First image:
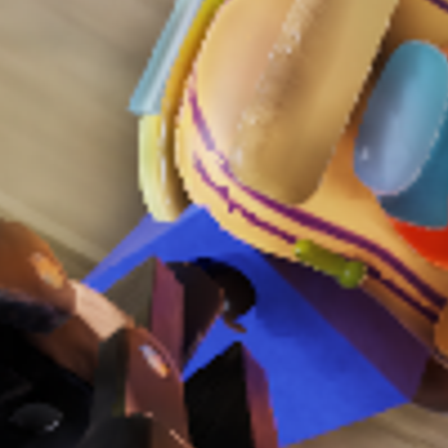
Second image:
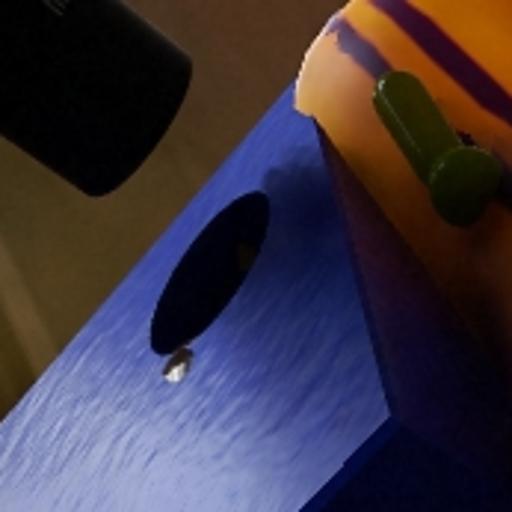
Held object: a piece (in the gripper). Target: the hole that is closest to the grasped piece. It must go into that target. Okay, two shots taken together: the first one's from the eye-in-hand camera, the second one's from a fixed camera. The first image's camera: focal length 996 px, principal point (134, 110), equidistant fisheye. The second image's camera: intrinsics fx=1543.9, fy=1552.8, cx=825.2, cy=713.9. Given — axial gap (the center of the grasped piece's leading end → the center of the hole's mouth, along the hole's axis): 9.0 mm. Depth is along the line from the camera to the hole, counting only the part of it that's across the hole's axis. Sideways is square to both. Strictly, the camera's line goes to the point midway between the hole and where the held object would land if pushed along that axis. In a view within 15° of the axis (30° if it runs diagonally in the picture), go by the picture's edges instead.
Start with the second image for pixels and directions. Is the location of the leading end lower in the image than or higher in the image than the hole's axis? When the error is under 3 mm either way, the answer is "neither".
higher
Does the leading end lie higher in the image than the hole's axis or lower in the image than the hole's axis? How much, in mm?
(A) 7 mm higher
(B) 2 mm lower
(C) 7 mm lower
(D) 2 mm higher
A
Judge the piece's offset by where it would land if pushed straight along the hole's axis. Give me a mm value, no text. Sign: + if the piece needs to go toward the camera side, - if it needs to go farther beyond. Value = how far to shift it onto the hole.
4
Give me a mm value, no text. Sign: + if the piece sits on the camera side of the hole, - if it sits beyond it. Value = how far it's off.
-4
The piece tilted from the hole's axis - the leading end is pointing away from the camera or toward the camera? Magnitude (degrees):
toward, 0.2°
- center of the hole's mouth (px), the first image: (218, 288)
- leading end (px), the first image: (189, 289)
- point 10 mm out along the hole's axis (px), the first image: (196, 323)
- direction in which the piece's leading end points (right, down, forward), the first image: [0.46, -0.53, 0.71]
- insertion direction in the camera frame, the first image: [0.46, -0.53, 0.71]
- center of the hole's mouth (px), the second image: (208, 272)
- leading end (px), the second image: (142, 127)
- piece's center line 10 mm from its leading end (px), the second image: (24, 40)
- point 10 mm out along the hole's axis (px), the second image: (97, 196)
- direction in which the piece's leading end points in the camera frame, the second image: [0.60, 0.41, 0.69]
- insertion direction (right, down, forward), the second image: [0.60, 0.40, 0.69]
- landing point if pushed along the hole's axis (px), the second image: (238, 198)
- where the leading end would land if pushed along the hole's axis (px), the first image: (210, 258)
